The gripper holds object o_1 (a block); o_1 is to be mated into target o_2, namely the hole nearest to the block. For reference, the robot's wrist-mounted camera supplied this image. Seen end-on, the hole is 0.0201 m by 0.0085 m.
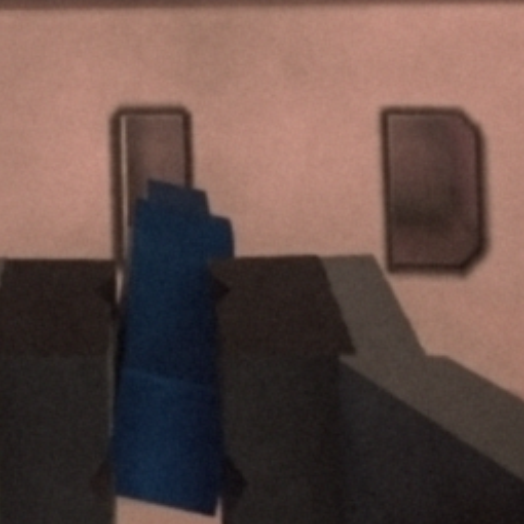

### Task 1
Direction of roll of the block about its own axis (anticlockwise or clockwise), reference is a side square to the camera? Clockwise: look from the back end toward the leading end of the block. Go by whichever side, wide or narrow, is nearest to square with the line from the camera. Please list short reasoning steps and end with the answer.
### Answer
Across its leading end, its midline runs from [133, 263] to [193, 274]
Square to the camera, that would run from [133, 269] to [193, 268]
So it's rolled about 12° clockwise
Final answer: clockwise
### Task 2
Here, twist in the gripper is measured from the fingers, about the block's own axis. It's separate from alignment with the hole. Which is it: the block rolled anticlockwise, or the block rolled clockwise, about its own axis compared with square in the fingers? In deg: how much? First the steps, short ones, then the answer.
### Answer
Across its leading end, its midline runs from [133, 263] to [193, 274]
Square in the fingers, that would run from [132, 269] to [193, 268]
So it's rolled about 11° clockwise
Final answer: clockwise, 11°
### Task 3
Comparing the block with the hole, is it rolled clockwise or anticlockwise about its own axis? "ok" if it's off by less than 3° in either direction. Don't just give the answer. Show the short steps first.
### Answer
Across its leading end, its midline runs from [133, 263] to [193, 274]
Matched to the hole, that would run from [132, 269] to [193, 268]
So it's rolled about 11° clockwise
Final answer: clockwise
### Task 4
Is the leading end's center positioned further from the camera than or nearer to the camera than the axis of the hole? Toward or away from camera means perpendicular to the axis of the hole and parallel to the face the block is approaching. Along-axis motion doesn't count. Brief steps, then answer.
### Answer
Leading end at [163, 268], hole at [153, 190]
Gap along the axis ≈ 26.4 mm
Pushed straight in, it lands at [163, 166]
Its miss has a component of 24.5 px nearer to the camera
Scale that way ≈ 7.53 px/mm
Offset = 24.5 / 7.53 = 3.3 mm
Final answer: nearer
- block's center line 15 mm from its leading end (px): [166, 354]
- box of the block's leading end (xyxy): [119, 178, 207, 359]
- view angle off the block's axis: 26°
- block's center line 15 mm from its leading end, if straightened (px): [162, 357]
